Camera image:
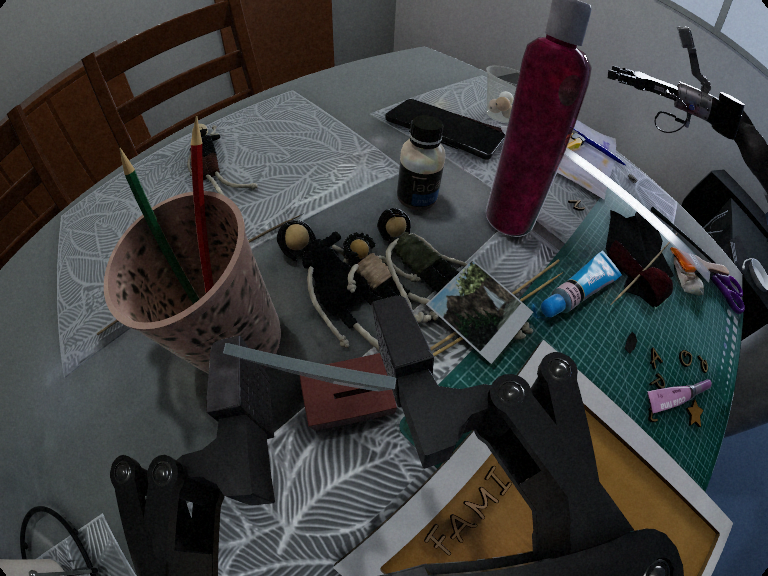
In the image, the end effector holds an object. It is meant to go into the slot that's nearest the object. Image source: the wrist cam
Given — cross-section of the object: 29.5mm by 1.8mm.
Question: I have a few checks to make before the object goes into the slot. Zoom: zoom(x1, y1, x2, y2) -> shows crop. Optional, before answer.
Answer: zoom(290, 280, 440, 430)
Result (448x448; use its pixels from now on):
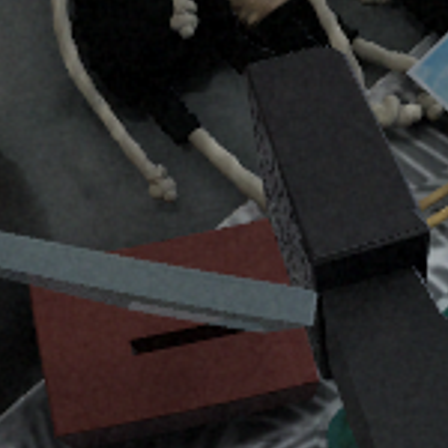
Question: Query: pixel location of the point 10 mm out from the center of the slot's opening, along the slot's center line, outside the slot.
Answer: [197, 323]
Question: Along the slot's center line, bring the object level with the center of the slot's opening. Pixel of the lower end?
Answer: [198, 323]
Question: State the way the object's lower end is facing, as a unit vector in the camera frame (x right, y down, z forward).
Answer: [-0.03, 0.31, 0.95]
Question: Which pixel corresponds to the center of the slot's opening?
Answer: [199, 333]
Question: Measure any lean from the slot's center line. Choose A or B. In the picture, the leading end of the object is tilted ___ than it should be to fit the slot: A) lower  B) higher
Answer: B
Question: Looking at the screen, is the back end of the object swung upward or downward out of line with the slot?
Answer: downward
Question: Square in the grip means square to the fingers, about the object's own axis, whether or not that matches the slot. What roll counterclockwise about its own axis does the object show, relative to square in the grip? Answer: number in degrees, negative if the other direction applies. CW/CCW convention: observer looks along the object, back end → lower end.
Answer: -25
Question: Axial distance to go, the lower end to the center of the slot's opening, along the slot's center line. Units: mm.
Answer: Unclear when looking along the axis: probably 0 to 9 mm. A side view would help.
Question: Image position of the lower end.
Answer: [197, 317]
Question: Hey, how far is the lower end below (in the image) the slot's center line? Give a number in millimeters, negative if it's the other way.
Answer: -2.4
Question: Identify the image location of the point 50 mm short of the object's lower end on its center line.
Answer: [182, 312]
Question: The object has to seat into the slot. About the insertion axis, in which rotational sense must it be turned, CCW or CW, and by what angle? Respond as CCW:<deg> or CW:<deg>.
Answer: CCW:23
